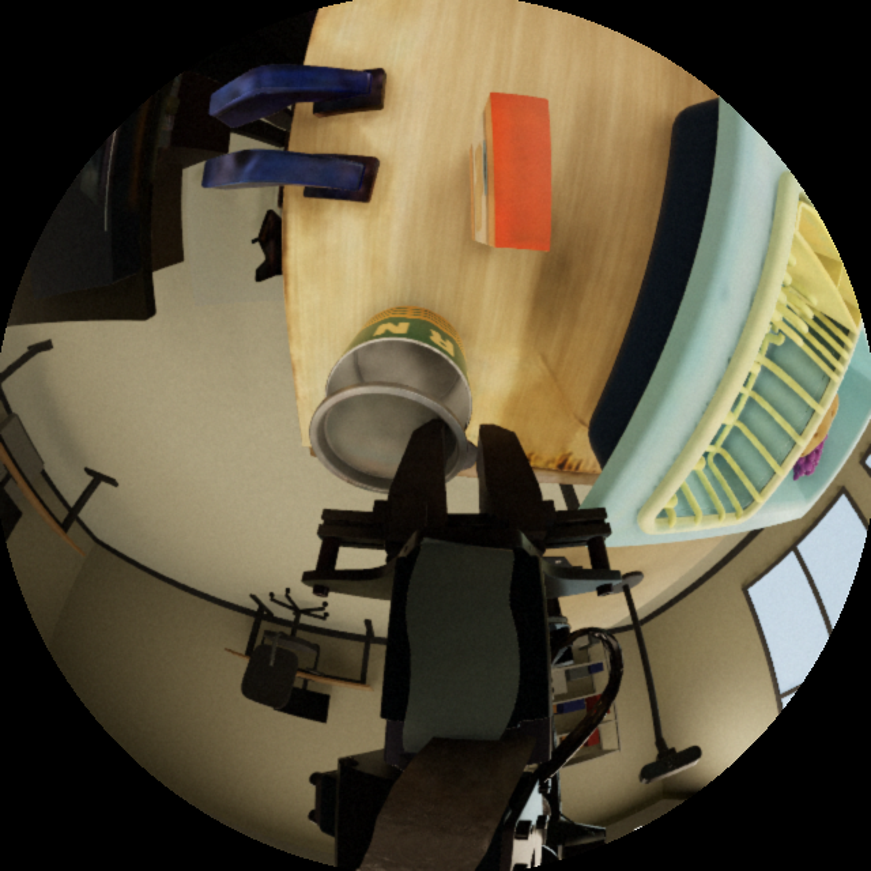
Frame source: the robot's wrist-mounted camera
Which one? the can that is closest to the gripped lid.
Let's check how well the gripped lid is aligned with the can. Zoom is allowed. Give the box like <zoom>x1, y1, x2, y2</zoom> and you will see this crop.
<zoom>240, 300, 500, 560</zoom>
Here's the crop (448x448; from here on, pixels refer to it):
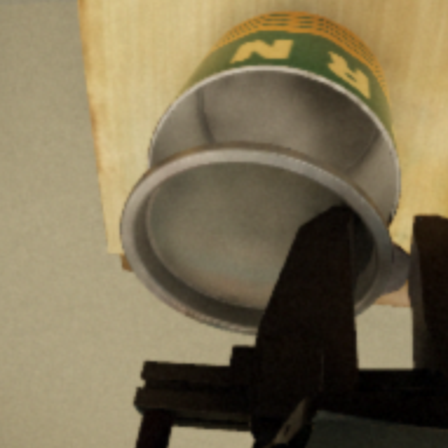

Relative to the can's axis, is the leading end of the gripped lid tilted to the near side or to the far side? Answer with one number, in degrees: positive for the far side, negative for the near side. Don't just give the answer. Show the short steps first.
If it were straight, the gripped lid would be seen about 40° from end-on
It's seen about 47° from end-on
Its rear end leans 47 - 40 = 7° to the far side, so its leading end points to the near side
Answer: -7

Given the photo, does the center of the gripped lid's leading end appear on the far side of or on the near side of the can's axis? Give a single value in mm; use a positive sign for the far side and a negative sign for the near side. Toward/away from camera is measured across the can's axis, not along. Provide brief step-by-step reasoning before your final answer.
Leading end at (257, 235), can at (271, 188)
Gap along the axis ≈ 6.4 mm
Pushed straight in, it lands at (261, 220)
Its miss has a component of 33.4 px to the far side
Scale that way ≈ 3.19 px/mm
Offset = 33.4 / 3.19 = 10.5 mm
Answer: 10.5

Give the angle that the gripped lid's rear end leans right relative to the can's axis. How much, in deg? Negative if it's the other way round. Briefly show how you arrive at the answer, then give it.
Leading end at (257, 235)
10 mm back along its center line: (251, 265)
If it were straight, that would be at (251, 261)
The difference has a component of 1.1 px right
At about 4.22 px/mm, that's 1.1 / 4.22 = 0.3 mm
Its rear end leans asin(0.3 / 10) = 2° that way, so its leading end points left
Answer: 2

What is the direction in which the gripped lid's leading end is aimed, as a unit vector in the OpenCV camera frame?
[0.03, -0.72, 0.69]

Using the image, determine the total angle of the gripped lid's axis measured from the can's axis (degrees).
8
